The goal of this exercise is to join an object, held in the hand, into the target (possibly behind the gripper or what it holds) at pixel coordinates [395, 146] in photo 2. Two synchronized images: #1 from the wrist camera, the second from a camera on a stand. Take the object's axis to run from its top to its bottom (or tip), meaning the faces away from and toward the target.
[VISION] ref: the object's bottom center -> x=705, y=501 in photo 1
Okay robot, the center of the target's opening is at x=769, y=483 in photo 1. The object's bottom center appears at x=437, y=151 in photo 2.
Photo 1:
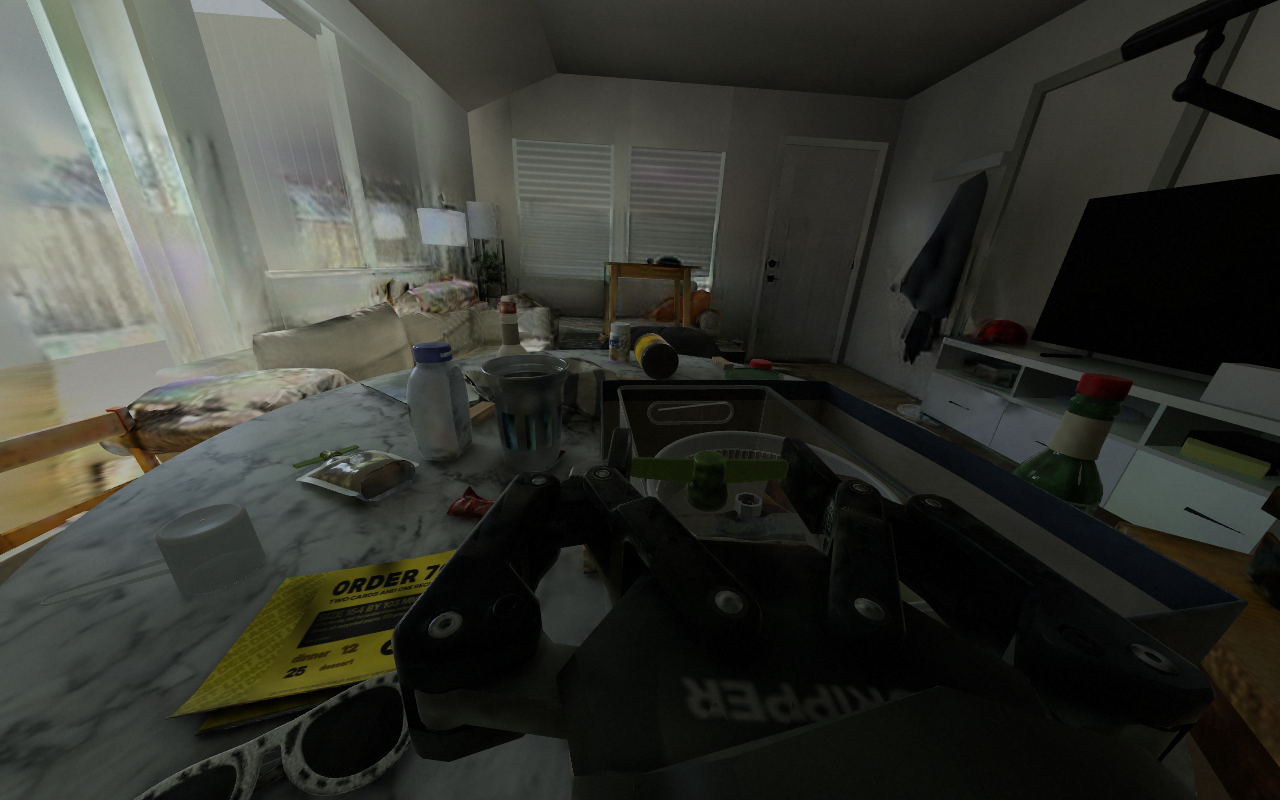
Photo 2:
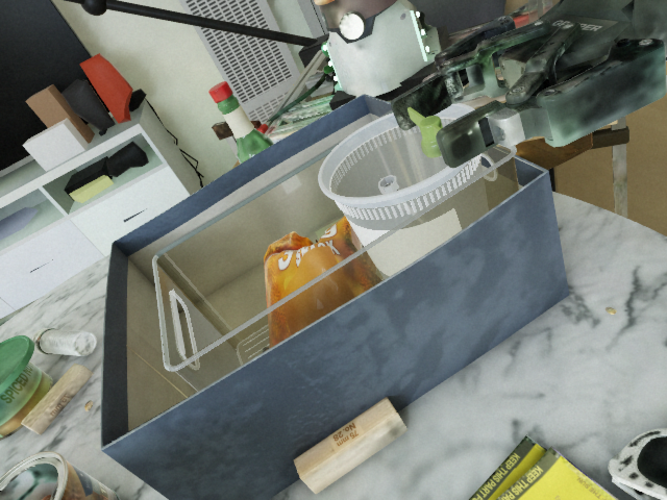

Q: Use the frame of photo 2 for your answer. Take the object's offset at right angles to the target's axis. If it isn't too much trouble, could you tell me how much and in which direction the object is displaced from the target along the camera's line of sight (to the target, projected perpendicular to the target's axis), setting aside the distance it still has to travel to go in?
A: 27.6 mm toward the camera
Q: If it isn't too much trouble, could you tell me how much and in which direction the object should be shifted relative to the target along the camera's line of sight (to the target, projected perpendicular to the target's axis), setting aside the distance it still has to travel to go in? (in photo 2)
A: 27.6 mm away from the camera
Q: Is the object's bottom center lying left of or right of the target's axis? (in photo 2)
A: right
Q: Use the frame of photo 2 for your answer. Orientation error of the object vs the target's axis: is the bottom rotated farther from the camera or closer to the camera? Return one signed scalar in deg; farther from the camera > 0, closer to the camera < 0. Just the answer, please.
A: 1
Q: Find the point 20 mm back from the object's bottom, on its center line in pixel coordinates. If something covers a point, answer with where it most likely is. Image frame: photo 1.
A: x=709, y=461
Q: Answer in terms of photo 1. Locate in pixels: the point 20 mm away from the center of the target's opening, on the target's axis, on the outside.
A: x=776, y=445
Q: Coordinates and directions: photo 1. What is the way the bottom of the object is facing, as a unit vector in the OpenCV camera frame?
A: [-0.02, 0.93, 0.37]
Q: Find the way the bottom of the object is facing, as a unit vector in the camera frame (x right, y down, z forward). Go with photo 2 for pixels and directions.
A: [0.37, 0.72, 0.59]
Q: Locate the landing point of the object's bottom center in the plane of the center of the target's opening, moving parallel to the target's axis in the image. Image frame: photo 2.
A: x=437, y=151
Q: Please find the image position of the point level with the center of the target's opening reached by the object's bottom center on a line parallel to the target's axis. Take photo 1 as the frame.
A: x=705, y=501
